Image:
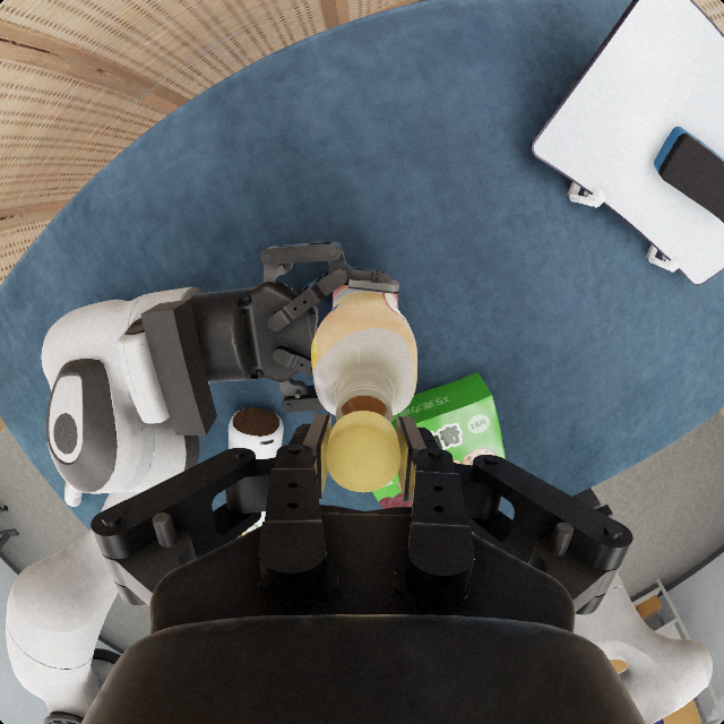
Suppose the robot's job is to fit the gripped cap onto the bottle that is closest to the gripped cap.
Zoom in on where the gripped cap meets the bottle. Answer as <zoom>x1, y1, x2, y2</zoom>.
<zoom>310, 350, 470, 510</zoom>
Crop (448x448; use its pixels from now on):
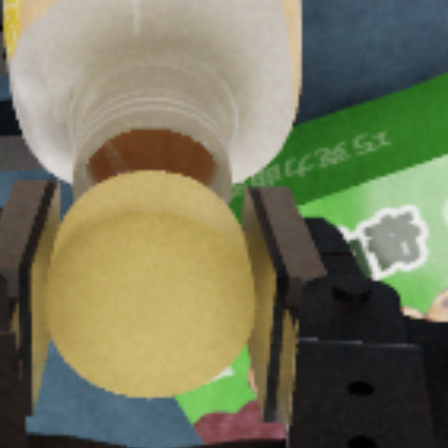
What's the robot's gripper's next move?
Swing the gripped cap's tail end 14° away from the camera, pivoting on its leading end. Move the gripped cap 8.8 mm towards the camera. Then push it straight on.
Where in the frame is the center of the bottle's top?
(152, 189)
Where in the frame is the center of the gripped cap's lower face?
(149, 260)
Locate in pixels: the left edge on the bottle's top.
(70, 188)
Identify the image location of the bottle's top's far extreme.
(151, 253)
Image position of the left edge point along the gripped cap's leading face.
(52, 259)
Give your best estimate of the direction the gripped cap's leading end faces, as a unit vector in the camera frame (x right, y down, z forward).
[0.00, -0.18, 0.98]
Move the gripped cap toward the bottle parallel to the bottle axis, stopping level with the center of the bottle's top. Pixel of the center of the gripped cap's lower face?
(150, 233)
